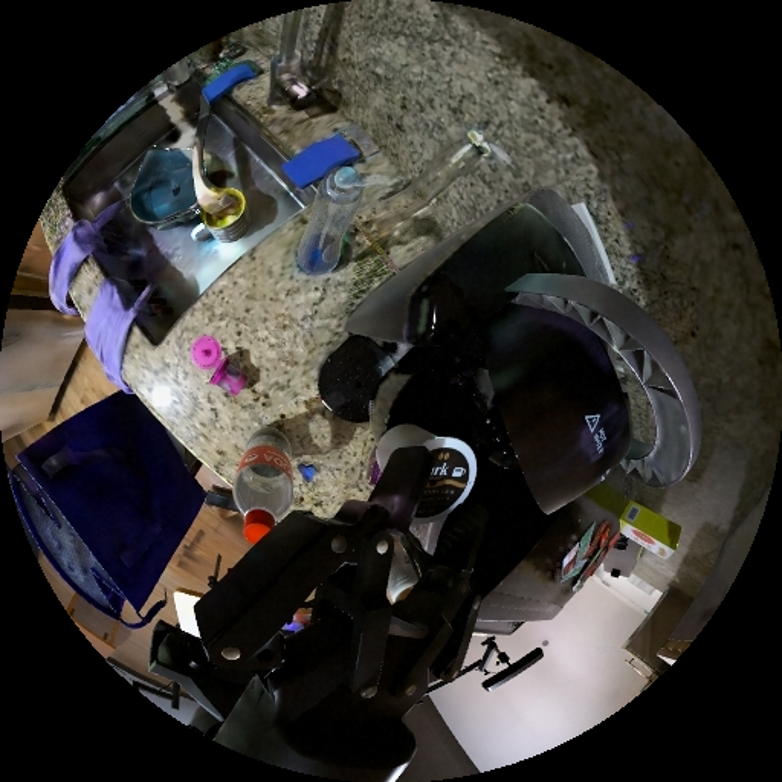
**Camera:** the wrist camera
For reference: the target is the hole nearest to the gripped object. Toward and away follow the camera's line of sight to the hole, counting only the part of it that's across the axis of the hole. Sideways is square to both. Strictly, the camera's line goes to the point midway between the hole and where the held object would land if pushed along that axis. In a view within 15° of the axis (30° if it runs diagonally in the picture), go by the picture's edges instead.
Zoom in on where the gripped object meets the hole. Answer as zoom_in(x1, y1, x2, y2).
zoom_in(230, 290, 530, 590)
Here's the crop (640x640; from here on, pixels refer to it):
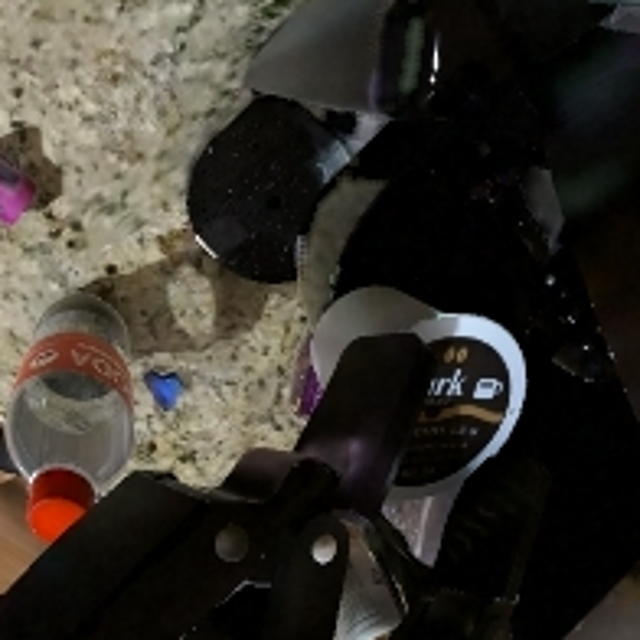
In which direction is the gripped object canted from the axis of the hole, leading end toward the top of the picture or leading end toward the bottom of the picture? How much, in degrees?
up, 1°
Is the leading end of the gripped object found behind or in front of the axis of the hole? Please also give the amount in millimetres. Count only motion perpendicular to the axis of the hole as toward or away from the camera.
in front, 24.9 mm
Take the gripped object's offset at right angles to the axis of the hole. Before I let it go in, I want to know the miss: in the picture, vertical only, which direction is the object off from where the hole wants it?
Down
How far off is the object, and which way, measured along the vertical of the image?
22.6 mm toward the bottom
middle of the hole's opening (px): [459, 322]
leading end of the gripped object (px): [368, 342]
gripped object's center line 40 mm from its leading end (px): [431, 409]
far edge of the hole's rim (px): [498, 355]
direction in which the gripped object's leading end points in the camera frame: [-0.34, -0.22, 0.91]
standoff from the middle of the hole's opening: 3.7 mm
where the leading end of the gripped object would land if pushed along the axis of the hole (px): [363, 338]
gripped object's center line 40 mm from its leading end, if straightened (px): [432, 405]
